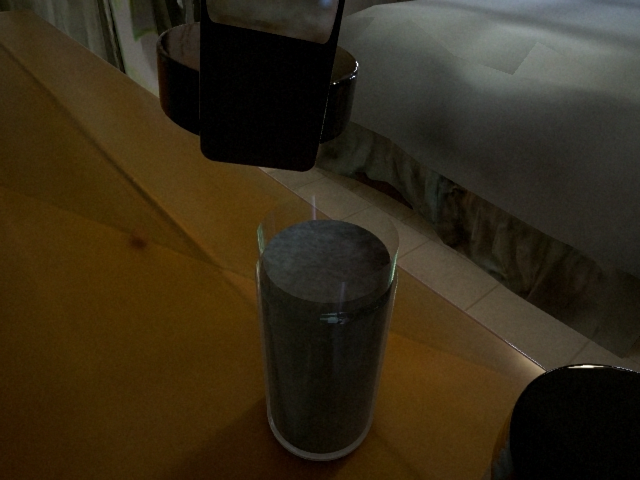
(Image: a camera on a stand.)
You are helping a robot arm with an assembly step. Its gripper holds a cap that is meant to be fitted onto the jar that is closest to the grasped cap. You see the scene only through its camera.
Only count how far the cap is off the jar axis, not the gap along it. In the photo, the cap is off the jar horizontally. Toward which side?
The left side
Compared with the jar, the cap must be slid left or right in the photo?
Right
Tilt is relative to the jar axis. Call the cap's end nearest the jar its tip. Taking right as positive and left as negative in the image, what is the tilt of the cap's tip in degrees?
-7.0°
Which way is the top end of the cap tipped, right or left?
It's tipped right.
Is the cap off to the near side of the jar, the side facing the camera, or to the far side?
far
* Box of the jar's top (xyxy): [263, 219, 390, 302]
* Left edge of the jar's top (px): [262, 257]
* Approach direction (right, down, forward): [-0.02, 0.78, 0.62]
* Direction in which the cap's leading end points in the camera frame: [-0.15, 0.77, 0.62]
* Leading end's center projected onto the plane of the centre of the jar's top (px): [267, 241]
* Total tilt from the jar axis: 7.1°
